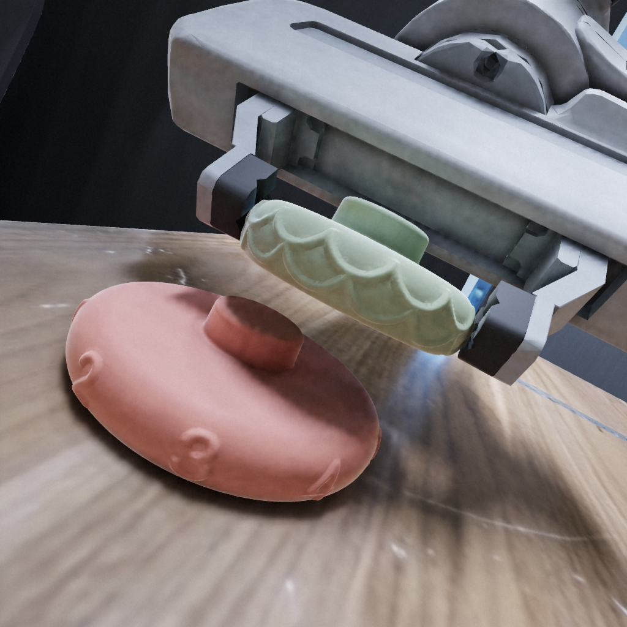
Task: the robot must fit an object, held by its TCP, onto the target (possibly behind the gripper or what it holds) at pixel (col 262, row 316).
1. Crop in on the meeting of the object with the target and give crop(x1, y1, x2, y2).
crop(130, 120, 440, 430)
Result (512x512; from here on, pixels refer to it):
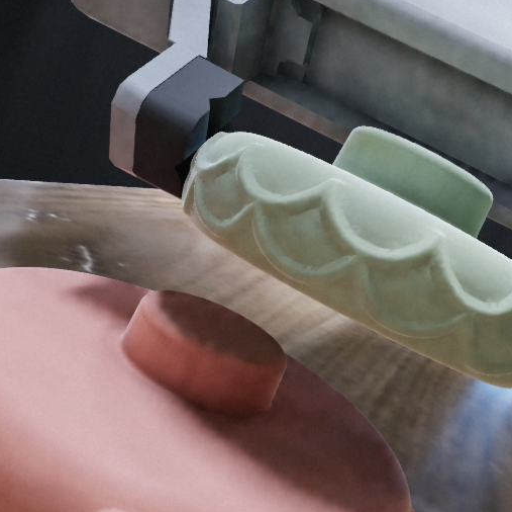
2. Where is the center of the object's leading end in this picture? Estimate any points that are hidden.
(349, 305)
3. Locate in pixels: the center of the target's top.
(219, 324)
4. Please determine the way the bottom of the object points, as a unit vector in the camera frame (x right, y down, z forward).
[-0.46, 0.88, 0.10]
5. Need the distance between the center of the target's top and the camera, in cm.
13.2 cm
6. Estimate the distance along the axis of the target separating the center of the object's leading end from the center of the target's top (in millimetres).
11 mm
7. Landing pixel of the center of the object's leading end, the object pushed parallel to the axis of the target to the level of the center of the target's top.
(320, 362)
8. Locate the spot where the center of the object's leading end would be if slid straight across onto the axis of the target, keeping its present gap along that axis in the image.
(247, 264)
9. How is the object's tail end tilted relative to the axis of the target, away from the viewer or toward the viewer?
away
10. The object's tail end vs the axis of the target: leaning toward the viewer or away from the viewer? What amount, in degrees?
away, 8°
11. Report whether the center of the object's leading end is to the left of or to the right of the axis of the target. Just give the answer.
right
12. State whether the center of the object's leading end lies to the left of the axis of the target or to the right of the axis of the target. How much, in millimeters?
right, 18 mm
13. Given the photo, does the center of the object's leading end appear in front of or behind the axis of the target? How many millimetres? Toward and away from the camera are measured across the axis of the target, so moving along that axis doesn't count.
behind, 6 mm
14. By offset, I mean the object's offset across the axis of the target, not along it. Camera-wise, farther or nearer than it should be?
Farther
